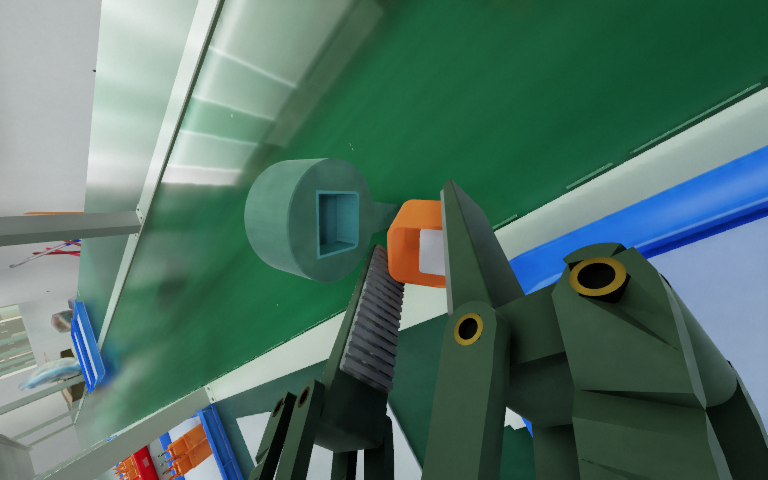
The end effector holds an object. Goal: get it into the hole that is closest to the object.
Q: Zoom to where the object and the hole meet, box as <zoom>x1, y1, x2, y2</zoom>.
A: <zoom>300, 120, 490, 310</zoom>
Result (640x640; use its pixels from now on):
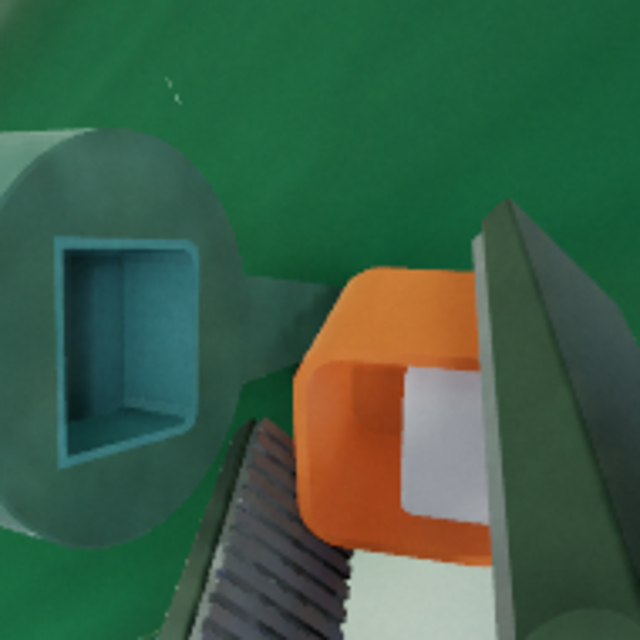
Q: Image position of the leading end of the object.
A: (322, 395)
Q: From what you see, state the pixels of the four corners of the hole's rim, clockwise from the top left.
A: (62, 248), (194, 249), (192, 422), (66, 457)
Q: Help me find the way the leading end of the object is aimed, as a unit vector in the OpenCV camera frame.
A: [-0.96, -0.10, 0.27]
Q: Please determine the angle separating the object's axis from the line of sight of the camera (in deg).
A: 77.3 deg
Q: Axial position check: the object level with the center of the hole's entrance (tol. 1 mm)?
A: No
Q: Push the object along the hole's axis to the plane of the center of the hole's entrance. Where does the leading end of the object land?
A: (144, 368)
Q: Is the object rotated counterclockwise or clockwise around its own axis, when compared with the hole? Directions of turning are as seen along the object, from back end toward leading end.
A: Counterclockwise
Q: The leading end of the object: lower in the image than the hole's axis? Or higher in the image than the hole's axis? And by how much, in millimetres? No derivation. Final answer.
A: Lower, 4 mm
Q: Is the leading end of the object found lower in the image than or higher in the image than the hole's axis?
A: Lower
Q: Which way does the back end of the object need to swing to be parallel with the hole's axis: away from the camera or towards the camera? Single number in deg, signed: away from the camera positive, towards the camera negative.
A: -15.3
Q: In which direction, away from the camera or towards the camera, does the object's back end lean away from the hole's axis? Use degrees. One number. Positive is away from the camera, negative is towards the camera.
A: +15.3
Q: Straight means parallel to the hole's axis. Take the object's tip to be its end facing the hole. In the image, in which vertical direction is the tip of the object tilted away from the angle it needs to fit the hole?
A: Down
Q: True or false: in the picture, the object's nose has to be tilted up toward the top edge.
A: True
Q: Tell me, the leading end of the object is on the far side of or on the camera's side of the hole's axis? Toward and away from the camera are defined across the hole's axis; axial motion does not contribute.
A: Far side
